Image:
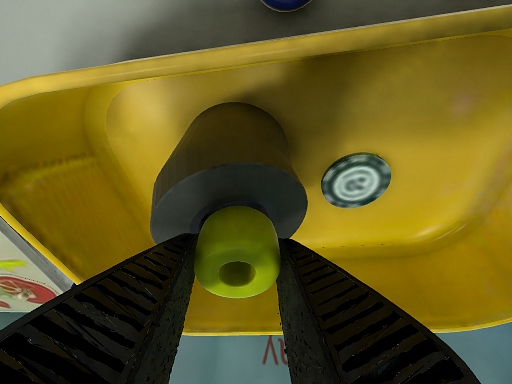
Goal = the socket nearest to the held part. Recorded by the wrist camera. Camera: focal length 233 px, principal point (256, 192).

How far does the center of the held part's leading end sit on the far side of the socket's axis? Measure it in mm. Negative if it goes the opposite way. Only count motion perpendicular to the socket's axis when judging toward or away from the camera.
-6.6

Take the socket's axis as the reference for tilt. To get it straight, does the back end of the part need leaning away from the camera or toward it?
Away from the camera

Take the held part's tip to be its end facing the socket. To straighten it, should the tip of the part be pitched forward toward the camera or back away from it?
The tip should be pitched forward toward the camera.

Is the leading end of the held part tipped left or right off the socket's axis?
right

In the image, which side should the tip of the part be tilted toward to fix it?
Left

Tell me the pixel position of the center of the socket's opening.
(235, 226)

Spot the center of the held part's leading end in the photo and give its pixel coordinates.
(238, 232)

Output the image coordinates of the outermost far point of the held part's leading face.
(243, 256)

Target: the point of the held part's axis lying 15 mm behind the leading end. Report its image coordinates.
(237, 264)

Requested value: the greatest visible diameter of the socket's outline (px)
73 px

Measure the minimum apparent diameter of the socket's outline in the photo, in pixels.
44 px

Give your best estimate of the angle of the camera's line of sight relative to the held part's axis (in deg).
42 deg

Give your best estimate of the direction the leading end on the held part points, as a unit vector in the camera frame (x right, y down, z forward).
[-0.04, -0.54, 0.84]

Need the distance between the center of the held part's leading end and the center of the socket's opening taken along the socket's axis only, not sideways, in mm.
8.2 mm

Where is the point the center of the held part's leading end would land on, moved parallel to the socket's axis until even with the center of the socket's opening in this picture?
(234, 216)
